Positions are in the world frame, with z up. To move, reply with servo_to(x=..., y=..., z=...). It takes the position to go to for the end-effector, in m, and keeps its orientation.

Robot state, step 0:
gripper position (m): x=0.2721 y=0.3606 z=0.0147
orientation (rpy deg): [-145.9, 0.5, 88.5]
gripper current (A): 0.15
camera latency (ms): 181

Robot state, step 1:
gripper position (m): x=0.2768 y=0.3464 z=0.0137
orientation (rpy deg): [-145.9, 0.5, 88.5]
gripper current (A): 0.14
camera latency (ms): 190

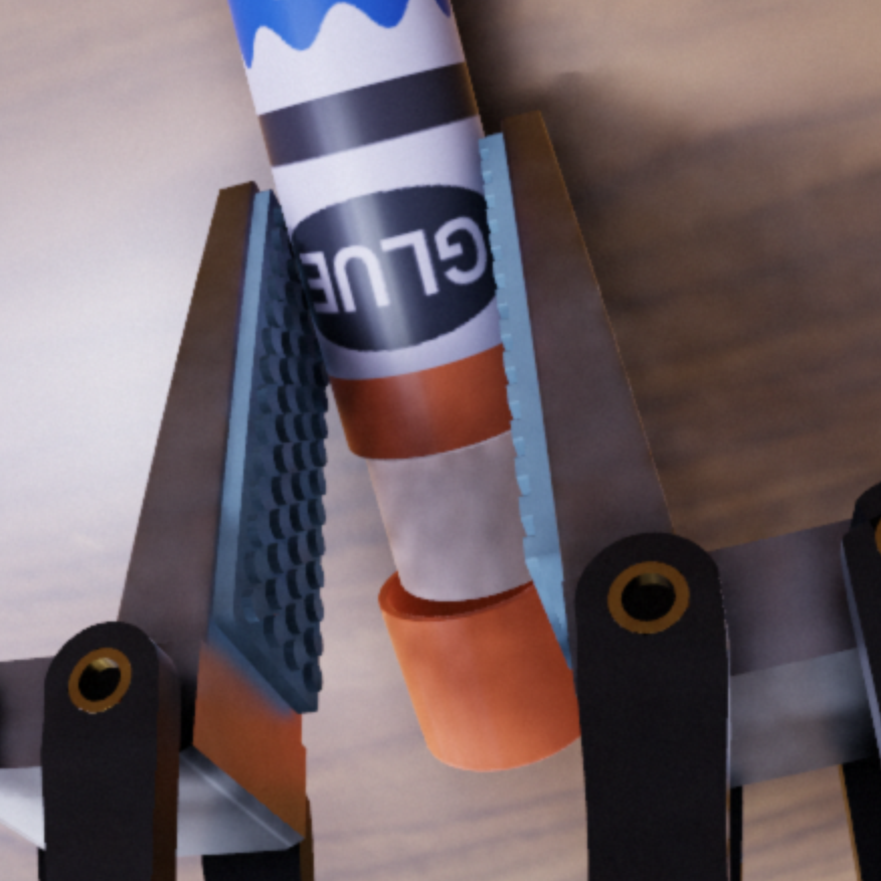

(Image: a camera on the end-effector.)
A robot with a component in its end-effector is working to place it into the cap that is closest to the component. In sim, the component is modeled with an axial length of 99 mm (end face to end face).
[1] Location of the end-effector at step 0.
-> x=0.2721 y=0.3606 z=0.0147
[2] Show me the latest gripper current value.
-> 0.14 A
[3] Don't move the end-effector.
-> servo_to(x=0.2768, y=0.3464, z=0.0137)
